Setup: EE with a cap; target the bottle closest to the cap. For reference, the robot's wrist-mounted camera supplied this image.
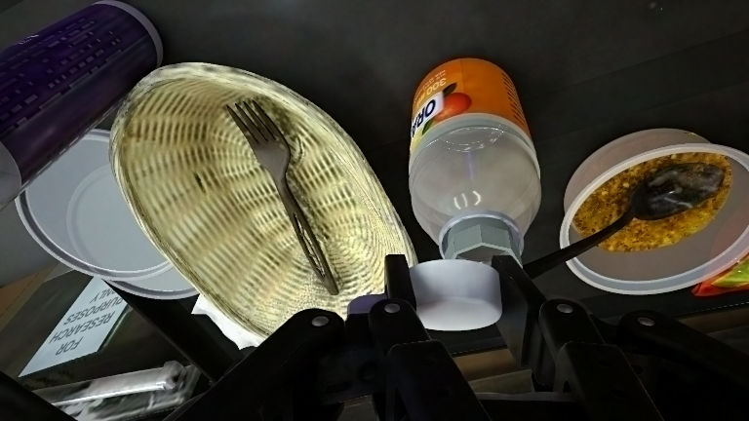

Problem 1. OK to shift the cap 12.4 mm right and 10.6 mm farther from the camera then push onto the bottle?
Not yet. Tilt the cap's rear end 3° right and 21° closer to the camera, pivoting on its leading end. Then make that move, and slide it straight on.
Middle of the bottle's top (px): (483, 270)
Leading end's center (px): (449, 278)
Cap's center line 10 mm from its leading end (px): (450, 306)
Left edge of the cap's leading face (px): (401, 280)
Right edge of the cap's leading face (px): (500, 277)
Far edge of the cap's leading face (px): (453, 295)
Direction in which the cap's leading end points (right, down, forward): [0.05, -0.87, 0.50]
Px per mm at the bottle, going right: 2.7
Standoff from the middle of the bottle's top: 12.9 mm
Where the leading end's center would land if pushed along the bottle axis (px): (448, 253)
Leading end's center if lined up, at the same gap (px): (487, 296)
